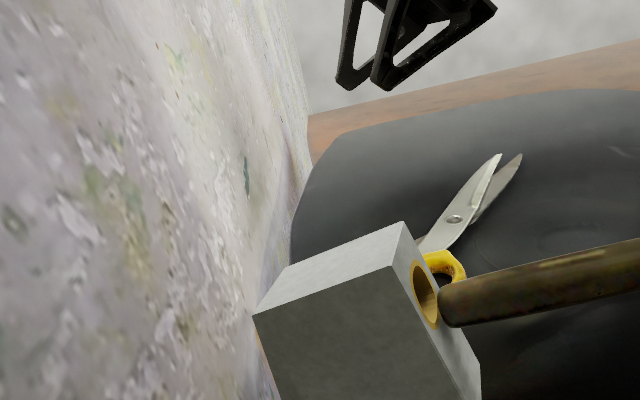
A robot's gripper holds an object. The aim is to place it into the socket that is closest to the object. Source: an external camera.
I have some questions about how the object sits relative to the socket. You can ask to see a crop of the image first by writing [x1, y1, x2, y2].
[340, 110, 630, 400]
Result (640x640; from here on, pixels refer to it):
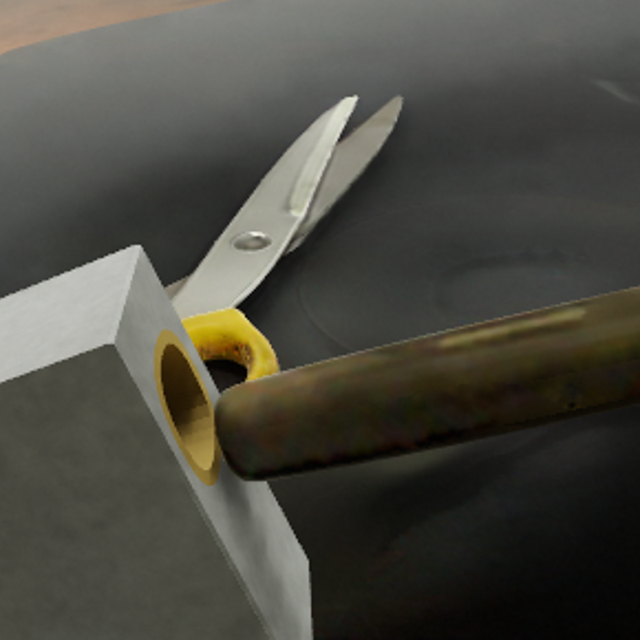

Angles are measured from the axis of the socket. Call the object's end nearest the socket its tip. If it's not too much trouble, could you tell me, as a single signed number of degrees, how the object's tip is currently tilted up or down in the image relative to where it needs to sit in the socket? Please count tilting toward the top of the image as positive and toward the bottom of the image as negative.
+4.2°

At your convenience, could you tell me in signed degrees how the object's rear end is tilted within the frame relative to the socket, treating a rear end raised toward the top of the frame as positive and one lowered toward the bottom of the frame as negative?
-4.2°

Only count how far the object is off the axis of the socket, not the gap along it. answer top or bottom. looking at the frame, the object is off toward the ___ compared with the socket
bottom

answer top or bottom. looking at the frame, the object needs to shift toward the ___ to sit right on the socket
top

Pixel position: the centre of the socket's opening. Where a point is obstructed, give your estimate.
(188, 404)

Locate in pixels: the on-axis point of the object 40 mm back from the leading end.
(578, 358)

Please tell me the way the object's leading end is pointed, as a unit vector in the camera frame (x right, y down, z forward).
[-0.87, 0.31, 0.40]

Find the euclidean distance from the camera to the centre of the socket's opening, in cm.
13.5 cm

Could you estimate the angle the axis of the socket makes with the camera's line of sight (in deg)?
73.7 degrees

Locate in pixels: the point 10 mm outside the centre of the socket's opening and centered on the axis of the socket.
(265, 379)

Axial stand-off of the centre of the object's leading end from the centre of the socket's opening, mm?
1.8 mm

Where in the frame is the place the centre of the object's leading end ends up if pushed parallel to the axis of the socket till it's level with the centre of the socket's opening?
(209, 442)

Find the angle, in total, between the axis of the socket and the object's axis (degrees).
4.5 degrees
